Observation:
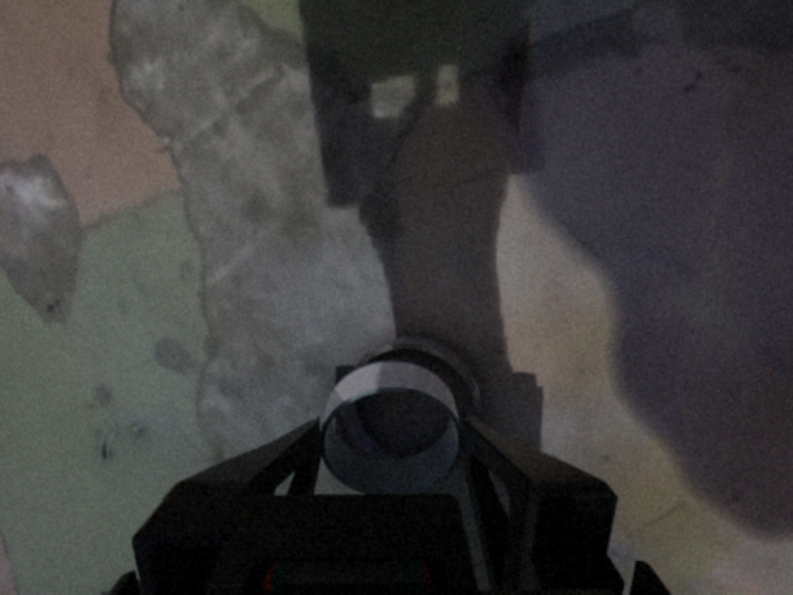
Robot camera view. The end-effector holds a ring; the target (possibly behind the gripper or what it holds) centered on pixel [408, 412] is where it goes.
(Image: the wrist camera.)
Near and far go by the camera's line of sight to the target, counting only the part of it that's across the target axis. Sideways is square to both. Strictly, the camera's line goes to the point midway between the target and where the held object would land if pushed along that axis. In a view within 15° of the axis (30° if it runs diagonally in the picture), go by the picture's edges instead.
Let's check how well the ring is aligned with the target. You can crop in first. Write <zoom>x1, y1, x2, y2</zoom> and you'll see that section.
<zoom>240, 270, 520, 550</zoom>
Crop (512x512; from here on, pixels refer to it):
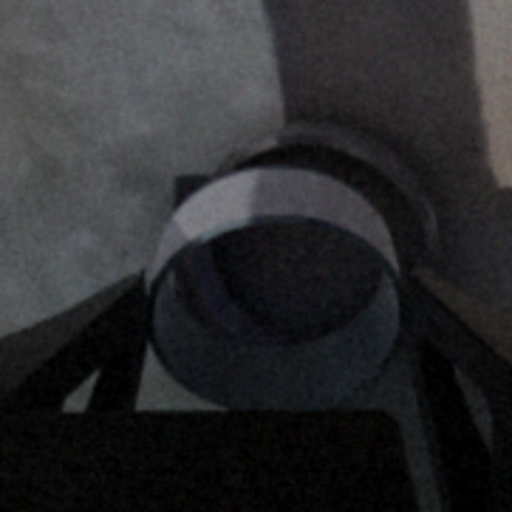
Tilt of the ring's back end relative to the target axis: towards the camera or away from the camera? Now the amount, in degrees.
away, 11.5°
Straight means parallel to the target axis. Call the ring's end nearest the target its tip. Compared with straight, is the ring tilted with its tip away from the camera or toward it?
It's tilted with its tip toward the camera.
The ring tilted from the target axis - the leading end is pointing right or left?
left
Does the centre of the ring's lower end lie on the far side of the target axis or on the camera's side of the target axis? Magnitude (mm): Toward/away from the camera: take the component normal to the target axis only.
camera's side, 4 mm
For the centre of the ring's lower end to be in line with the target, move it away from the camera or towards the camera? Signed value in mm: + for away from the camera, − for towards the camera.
4
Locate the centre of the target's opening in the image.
(308, 261)
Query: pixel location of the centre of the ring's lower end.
(276, 264)
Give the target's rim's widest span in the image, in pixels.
242 px
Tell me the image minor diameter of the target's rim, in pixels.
223 px
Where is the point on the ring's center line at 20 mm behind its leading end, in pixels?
(277, 323)
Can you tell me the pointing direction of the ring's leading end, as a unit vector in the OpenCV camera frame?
[-0.03, -0.39, 0.92]
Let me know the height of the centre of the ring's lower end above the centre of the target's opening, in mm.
17 mm
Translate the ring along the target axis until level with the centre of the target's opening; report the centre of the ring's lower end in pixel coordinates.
(287, 239)
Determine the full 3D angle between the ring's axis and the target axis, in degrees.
19.8°
